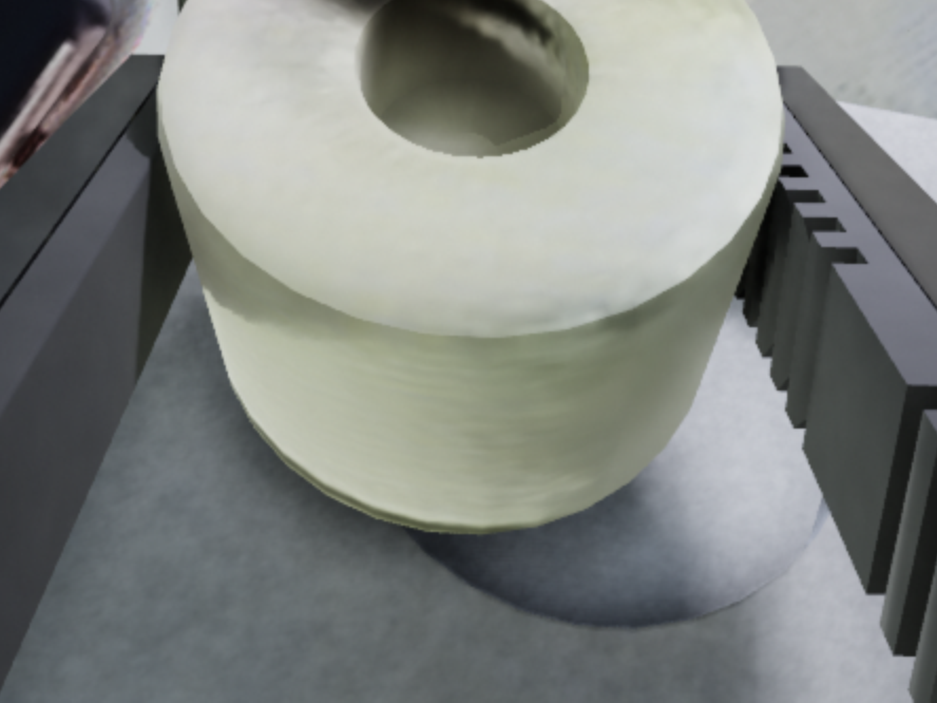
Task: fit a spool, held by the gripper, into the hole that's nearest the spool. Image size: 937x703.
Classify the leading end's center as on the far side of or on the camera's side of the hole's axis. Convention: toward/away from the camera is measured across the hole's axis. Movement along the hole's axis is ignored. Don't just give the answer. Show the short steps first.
Leading end at [465, 301], hole at [597, 362]
Gap along the axis ≈ 6.3 mm
Pushed straight in, it lands at [464, 336]
Its miss has a component of 7.8 px away from the camera
Scale that way ≈ 9.89 px/mm
Offset = 7.8 / 9.89 = 0.8 mm
Answer: Far side

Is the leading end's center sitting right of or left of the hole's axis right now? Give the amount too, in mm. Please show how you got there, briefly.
Leading end at [465, 301], hole at [597, 362]
Gap along the axis ≈ 6.3 mm
Pushed straight in, it lands at [464, 336]
Its miss has a component of 135.8 px left
Scale that way ≈ 11.15 px/mm
Offset = 135.8 / 11.15 = 12.2 mm
Answer: Left, 12.2 mm

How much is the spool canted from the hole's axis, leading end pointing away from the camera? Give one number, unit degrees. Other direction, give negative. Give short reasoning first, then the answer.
If it were straight, the spool would be seen about 30° from end-on
It's seen about 32° from end-on
Its tail end leans 32 - 30 = 2° away from the camera, so its leading end points towards the camera
Answer: -2

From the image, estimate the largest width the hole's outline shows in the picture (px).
523 px

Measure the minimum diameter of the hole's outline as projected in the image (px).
462 px

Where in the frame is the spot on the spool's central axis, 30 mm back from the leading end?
[473, 62]

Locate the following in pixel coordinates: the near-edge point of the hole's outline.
[575, 625]

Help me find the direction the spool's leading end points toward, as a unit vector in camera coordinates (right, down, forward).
[-0.02, 0.60, 0.80]

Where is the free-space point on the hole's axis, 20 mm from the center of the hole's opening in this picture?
[625, 240]

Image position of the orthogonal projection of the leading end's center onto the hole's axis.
[605, 328]

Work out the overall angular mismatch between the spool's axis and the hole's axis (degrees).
2 degrees
